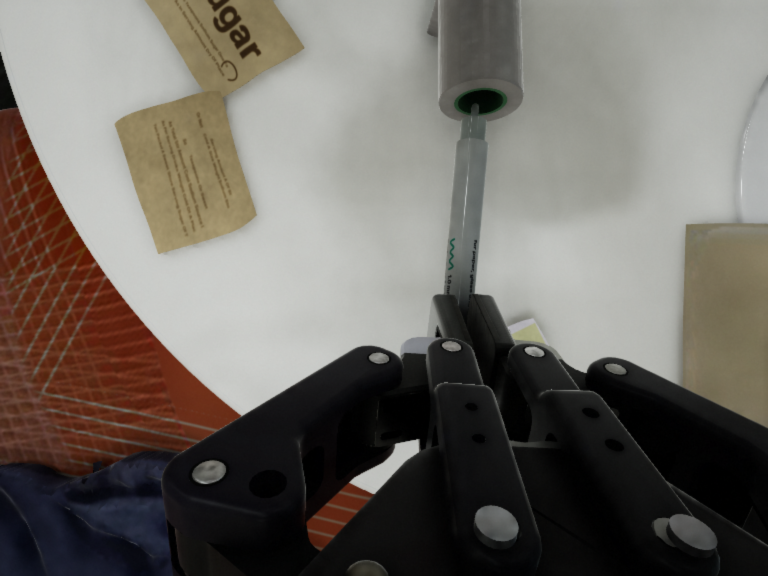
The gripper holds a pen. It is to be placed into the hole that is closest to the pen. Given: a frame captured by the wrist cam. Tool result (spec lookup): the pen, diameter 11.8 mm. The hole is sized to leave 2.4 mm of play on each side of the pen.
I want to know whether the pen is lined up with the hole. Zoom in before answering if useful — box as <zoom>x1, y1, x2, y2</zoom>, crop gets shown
<zoom>370, 20, 570, 220</zoom>
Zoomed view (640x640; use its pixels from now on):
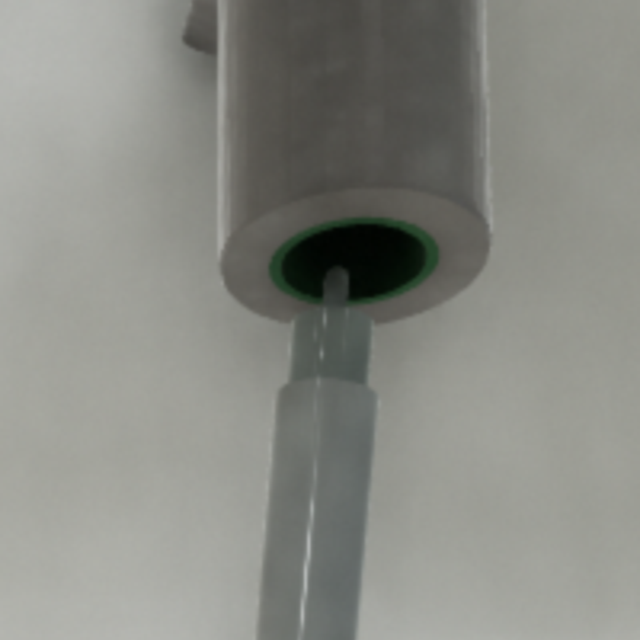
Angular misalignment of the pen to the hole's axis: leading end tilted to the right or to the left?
right
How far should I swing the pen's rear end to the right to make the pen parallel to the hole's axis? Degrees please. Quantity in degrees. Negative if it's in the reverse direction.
6
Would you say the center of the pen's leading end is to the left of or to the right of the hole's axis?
left
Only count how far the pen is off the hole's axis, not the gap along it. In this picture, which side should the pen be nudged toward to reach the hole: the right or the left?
It should be nudged toward the right.
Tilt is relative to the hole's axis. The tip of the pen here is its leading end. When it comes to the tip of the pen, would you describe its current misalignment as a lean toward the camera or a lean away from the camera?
Toward
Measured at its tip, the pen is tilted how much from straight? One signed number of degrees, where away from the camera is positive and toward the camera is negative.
-4°
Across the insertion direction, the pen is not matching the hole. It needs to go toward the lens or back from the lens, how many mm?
Back from the lens, 3 mm.
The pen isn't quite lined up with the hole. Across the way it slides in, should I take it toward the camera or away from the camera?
away
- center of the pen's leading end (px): (337, 267)
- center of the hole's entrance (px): (353, 263)
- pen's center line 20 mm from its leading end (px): (322, 438)
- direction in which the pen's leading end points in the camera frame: [0.10, -0.99, 0.07]
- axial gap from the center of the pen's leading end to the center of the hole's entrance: 2 mm
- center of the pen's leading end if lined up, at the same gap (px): (353, 280)
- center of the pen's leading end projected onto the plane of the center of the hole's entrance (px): (337, 250)
